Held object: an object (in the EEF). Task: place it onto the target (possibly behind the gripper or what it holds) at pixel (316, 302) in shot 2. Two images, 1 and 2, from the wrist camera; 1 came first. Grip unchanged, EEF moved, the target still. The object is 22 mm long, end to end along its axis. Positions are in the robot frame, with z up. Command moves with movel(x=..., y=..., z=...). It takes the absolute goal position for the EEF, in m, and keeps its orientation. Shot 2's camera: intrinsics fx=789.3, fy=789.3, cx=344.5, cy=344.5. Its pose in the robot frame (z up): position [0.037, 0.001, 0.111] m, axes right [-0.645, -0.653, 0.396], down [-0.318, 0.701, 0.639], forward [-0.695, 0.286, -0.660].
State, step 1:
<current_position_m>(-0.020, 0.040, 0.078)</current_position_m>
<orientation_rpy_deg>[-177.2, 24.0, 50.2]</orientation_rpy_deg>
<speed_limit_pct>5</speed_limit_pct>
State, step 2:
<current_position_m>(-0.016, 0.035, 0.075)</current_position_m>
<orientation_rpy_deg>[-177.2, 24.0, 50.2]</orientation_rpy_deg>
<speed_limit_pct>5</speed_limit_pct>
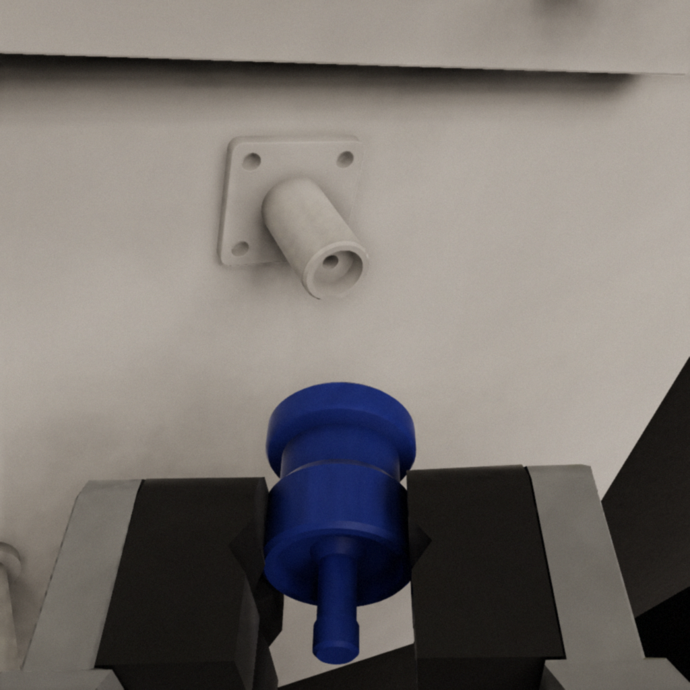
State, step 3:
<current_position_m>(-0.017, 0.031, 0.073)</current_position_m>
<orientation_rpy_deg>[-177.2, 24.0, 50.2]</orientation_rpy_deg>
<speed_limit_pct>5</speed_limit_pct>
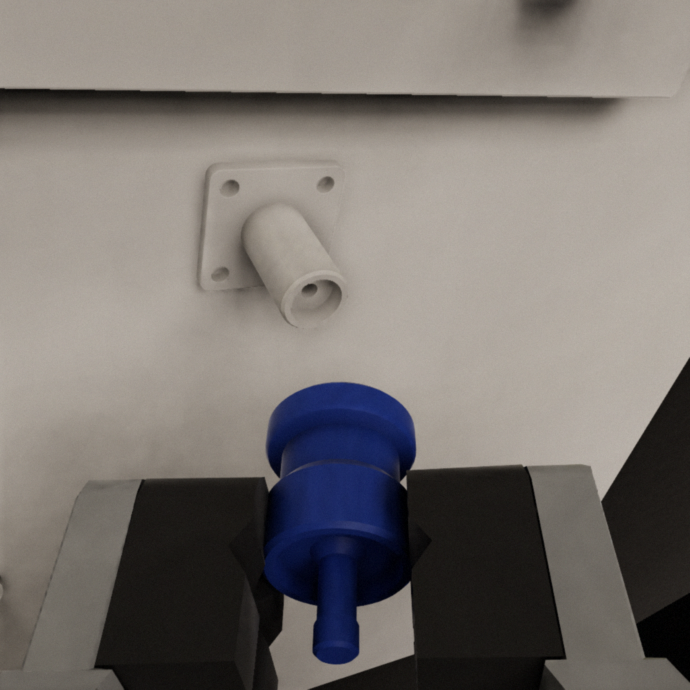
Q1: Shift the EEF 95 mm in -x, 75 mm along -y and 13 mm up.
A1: movel(x=-0.112, y=-0.044, z=0.086)
